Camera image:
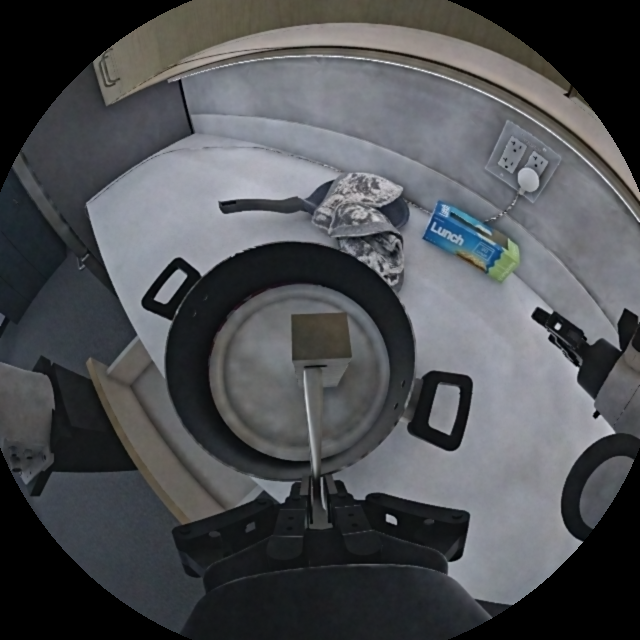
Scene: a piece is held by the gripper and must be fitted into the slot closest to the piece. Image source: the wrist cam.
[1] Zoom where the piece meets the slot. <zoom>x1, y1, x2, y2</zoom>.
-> <zoom>270, 340, 370, 440</zoom>
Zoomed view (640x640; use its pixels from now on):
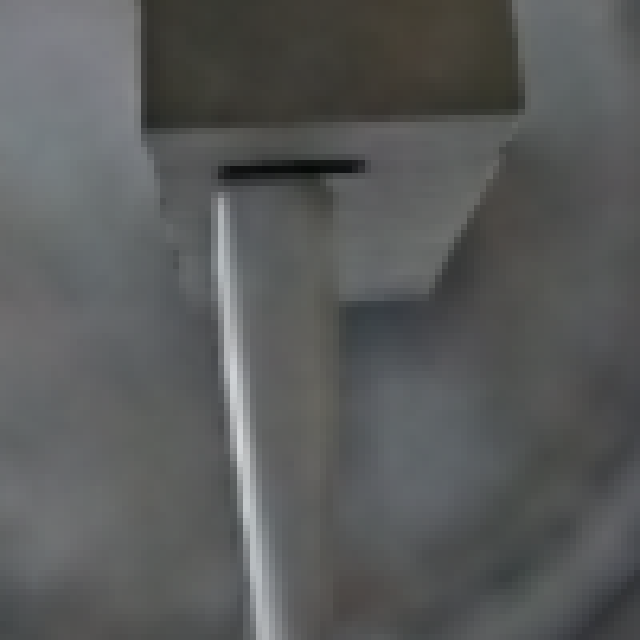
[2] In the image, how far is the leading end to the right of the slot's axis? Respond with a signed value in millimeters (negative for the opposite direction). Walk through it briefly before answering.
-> Leading end at (271, 175), slot at (291, 169)
Gap along the axis ≈ 2.0 mm
Pushed straight in, it lands at (270, 158)
Its miss has a component of 20.0 px left
Scale that way ≈ 8.54 px/mm
Offset = 20.0 / 8.54 = 2.3 mm
=> -2.3
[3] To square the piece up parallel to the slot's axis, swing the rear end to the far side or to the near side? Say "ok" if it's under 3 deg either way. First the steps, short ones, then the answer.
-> If it were straight, the piece would be seen about 74° from end-on
It's seen about 82° from end-on
Its rear end leans 82 - 74 = 8° to the far side, so its leading end points to the near side
=> near side
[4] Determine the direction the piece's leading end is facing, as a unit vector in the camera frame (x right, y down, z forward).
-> [-0.04, -0.94, 0.33]
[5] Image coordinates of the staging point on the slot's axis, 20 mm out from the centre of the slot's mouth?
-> (301, 334)
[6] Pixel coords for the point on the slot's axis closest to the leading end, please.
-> (292, 185)
